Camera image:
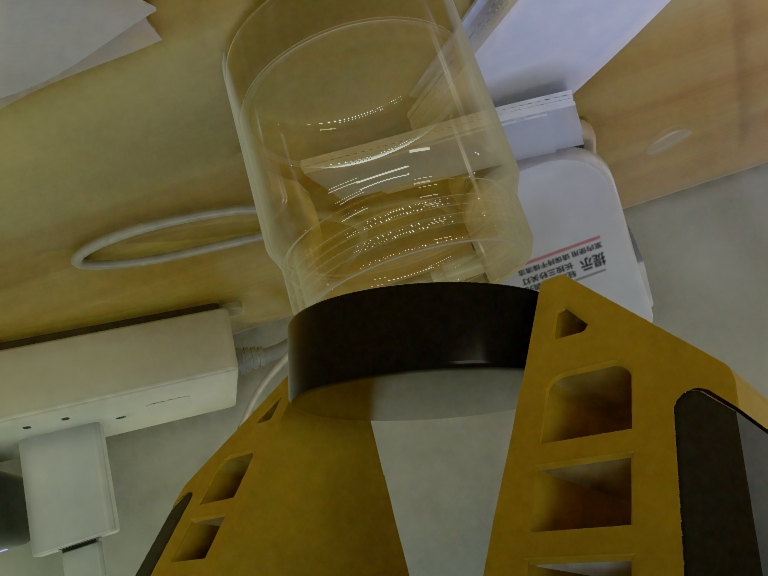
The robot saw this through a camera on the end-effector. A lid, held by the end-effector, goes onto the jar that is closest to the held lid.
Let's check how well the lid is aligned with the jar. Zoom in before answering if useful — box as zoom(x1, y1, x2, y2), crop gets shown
zoom(230, 100, 650, 520)
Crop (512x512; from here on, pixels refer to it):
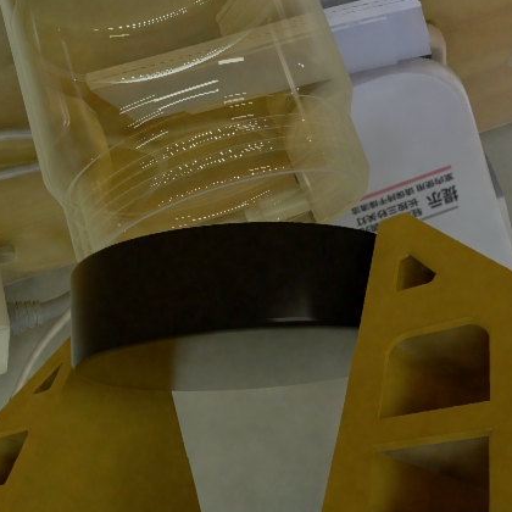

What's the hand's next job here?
Swing the lid's tail end 12 degrees right and 4 degrees away from the camera, pivoting on its leading end. Then push it straight on.

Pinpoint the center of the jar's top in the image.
x=227, y=232

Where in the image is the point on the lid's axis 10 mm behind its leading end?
x=245, y=339

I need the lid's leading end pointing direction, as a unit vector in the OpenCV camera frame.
[-0.06, -0.94, 0.34]

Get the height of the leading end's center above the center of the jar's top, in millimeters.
7 mm

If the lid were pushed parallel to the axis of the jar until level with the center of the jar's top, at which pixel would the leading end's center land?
x=227, y=232

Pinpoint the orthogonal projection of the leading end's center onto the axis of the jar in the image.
x=240, y=272
